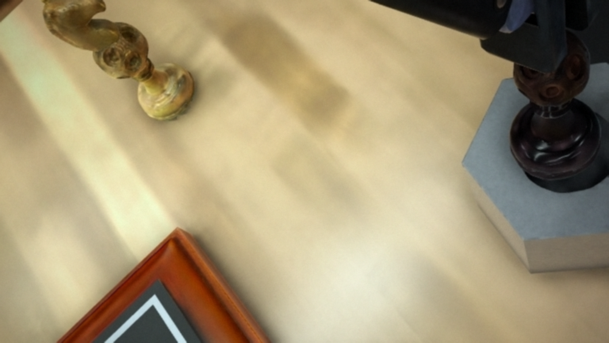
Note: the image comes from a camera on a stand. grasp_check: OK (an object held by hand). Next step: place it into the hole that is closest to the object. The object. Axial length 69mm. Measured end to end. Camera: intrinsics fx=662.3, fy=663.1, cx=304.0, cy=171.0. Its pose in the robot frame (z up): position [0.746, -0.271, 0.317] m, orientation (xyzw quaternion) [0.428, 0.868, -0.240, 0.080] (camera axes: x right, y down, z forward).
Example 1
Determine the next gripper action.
Tilt the object's rear end 7° to the near side, pivoting on its lower end. Shift the object 3.5 mm right. Then push it straight in.
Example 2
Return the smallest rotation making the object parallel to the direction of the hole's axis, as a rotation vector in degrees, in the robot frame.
[-5, 5, 0]
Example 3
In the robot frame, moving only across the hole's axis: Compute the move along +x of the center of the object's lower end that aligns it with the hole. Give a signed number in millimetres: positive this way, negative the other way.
-1.3
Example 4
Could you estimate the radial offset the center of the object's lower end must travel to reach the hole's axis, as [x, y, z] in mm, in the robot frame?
[-1.3, 3.4, 0.0]
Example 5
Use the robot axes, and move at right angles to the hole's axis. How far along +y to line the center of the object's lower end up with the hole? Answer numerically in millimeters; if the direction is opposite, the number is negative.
3.4
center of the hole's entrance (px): (566, 148)
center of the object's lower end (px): (554, 144)
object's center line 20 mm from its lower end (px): (551, 111)
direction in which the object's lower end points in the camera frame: [0.35, 0.46, 0.81]
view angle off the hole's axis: 22°
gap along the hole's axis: 1.9 mm
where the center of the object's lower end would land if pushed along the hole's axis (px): (554, 146)
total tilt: 8°
